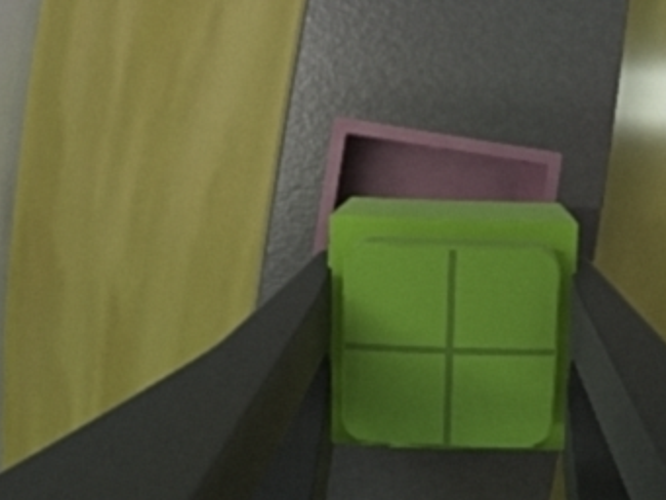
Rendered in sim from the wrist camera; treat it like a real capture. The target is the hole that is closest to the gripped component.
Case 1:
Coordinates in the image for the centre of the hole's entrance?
(433, 253)
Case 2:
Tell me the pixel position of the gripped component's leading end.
(452, 303)
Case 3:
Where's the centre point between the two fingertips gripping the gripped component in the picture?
(452, 288)
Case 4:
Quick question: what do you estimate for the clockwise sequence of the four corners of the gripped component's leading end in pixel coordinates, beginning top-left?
(349, 197), (560, 203), (551, 401), (347, 394)
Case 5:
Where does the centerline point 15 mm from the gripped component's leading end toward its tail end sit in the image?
(450, 330)
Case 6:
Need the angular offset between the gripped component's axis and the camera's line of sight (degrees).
14.3
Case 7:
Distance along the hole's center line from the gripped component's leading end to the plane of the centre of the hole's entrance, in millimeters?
Hard to tell from nearly end-on: about 6 to 21 mm. A look from the side would help.
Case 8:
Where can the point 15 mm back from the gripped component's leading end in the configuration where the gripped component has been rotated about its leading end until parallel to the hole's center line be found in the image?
(478, 324)
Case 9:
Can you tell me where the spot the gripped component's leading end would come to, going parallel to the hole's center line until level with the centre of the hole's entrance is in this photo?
(436, 290)
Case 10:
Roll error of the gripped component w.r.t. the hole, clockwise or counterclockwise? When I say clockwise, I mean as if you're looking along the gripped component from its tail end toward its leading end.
counterclockwise
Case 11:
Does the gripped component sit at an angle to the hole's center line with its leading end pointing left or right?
right
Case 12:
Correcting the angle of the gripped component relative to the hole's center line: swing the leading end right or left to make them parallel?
left
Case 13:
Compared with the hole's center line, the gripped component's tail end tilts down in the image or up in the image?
down
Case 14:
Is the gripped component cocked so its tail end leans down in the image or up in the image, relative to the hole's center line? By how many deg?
2.8° down
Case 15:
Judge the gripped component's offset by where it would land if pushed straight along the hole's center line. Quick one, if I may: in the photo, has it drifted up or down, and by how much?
Down, 6.3 mm
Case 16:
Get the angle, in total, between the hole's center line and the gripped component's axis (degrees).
14.6
